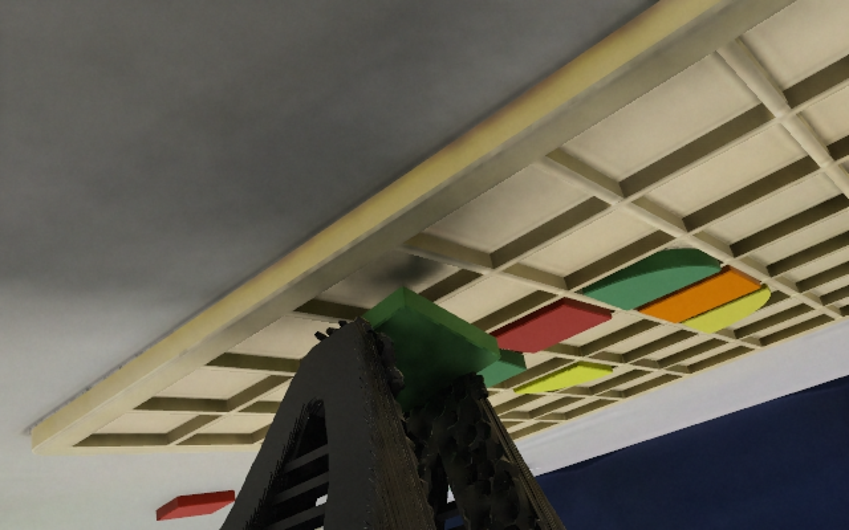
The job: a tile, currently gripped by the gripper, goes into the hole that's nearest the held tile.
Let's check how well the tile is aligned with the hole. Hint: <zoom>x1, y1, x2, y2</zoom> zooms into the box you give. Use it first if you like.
<zoom>210, 190, 520, 500</zoom>
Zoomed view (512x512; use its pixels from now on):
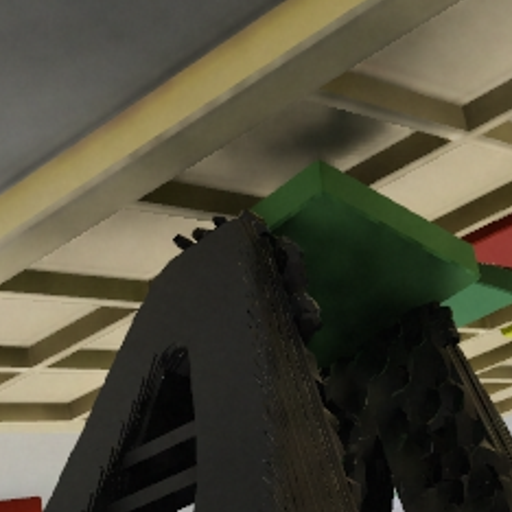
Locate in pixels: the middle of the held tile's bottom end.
(320, 258)
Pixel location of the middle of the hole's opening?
(297, 169)
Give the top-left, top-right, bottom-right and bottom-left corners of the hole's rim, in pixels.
(134, 200), (302, 96), (453, 140), (294, 226)
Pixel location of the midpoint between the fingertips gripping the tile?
(303, 275)
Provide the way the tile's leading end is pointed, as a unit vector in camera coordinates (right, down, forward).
[-0.11, -0.74, 0.67]
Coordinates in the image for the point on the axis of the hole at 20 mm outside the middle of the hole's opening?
(334, 329)
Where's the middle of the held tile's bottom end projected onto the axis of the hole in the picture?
(318, 259)
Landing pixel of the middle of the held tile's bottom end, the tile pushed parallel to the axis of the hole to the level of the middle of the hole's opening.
(299, 169)
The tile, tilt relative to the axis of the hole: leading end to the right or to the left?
right
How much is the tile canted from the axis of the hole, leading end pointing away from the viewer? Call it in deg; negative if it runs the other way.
18
